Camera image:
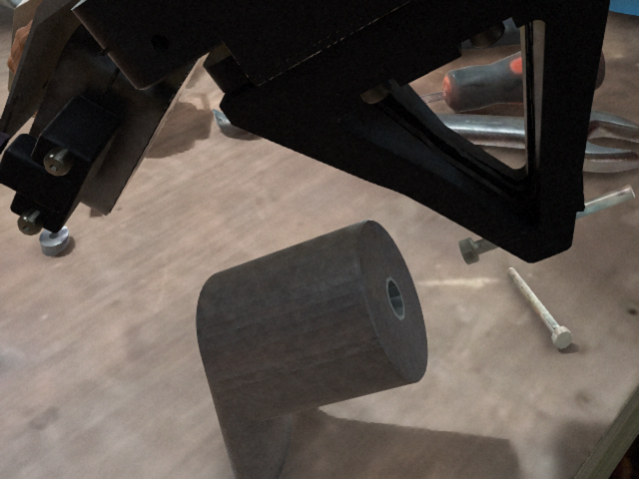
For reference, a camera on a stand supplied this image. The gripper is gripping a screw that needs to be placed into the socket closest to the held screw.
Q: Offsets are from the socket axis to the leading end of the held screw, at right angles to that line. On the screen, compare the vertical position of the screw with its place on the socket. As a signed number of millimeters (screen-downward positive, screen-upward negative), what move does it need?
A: +6 mm
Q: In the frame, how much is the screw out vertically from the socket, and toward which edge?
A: 6 mm, toward the top edge
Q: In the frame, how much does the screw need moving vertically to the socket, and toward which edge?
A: 6 mm, toward the bottom edge
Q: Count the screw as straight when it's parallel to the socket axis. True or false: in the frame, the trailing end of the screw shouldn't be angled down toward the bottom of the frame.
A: False
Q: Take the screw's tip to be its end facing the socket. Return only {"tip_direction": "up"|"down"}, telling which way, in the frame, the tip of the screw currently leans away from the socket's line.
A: {"tip_direction": "down"}
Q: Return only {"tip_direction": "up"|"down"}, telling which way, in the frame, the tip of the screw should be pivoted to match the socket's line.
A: {"tip_direction": "up"}
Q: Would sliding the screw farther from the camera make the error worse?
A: No
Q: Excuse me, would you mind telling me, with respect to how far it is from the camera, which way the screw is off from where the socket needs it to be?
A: Too near the camera
